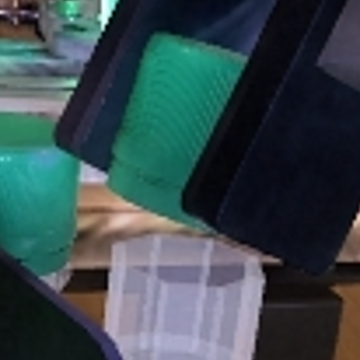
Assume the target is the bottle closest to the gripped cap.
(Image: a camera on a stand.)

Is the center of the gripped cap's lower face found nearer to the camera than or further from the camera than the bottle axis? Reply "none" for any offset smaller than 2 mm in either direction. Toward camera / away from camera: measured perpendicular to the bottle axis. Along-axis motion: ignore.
none
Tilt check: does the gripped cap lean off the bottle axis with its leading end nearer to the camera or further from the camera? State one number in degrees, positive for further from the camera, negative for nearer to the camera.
-8
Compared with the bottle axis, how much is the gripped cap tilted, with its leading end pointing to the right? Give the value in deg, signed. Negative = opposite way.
-10
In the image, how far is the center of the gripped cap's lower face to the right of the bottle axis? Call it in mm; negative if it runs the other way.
0.4
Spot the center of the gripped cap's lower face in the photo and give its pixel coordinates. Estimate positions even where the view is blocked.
(198, 211)
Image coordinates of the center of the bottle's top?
(188, 260)
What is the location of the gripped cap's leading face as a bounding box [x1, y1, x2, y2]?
[105, 179, 290, 245]
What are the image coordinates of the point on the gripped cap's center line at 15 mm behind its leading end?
(232, 102)
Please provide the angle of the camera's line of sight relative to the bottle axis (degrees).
70
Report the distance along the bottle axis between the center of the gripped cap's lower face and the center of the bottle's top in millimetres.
6.9 mm
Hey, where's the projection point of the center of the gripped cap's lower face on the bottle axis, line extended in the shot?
(194, 211)
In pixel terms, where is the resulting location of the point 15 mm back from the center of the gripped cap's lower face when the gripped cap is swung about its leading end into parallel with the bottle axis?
(213, 100)
